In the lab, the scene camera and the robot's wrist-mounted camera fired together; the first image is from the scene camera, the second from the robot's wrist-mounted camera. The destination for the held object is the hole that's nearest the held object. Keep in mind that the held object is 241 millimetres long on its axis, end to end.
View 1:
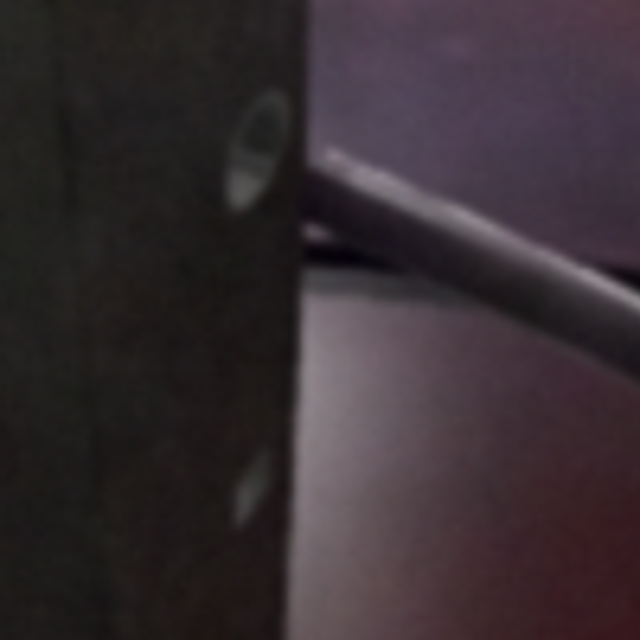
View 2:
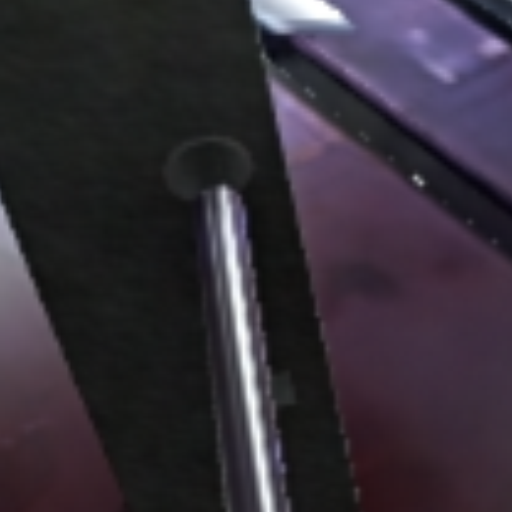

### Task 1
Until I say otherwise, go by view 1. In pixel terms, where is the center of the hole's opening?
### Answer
(256, 152)

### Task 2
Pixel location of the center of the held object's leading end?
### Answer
(313, 185)

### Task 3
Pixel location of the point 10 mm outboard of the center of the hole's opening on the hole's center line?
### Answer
(340, 181)

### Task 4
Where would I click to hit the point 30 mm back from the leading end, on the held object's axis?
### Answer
(569, 301)

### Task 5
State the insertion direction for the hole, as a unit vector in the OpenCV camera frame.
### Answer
[-0.82, -0.40, 0.42]

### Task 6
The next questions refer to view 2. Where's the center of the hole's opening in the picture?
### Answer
(208, 170)

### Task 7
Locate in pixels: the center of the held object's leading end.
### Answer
(217, 204)

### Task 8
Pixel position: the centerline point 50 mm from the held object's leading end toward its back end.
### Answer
(261, 454)

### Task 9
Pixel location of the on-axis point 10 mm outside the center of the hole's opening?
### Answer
(216, 208)

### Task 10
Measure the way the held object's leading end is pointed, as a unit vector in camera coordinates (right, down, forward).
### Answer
[-0.11, -0.60, 0.79]

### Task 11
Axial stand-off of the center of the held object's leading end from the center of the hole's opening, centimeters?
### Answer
0.67 cm

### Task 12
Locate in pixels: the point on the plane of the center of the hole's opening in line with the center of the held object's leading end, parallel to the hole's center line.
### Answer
(211, 179)

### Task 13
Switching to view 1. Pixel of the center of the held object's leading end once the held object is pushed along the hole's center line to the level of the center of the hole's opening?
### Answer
(257, 166)

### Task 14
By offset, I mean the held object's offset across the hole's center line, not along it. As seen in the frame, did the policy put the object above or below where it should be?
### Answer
Below

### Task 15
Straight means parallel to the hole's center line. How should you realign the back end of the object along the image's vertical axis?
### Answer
Tilt it up

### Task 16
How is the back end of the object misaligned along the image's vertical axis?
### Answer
Tilted down

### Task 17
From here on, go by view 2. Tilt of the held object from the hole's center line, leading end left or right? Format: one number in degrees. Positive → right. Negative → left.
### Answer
+1
